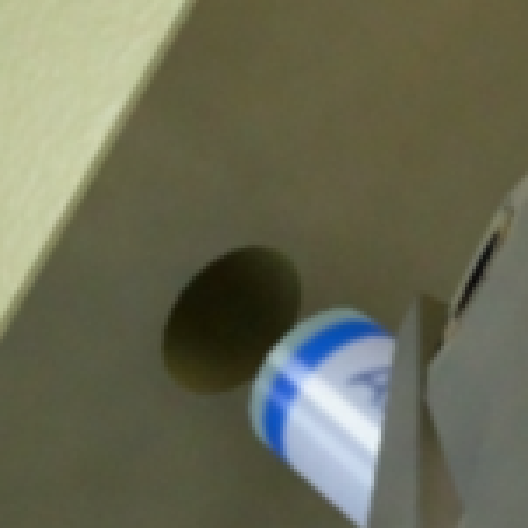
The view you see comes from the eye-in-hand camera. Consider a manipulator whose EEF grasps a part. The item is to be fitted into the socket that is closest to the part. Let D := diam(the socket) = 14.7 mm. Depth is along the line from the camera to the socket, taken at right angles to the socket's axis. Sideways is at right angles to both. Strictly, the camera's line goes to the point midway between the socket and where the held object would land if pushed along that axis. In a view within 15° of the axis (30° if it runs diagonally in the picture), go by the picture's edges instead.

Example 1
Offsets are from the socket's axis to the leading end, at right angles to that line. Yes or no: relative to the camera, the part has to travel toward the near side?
Yes
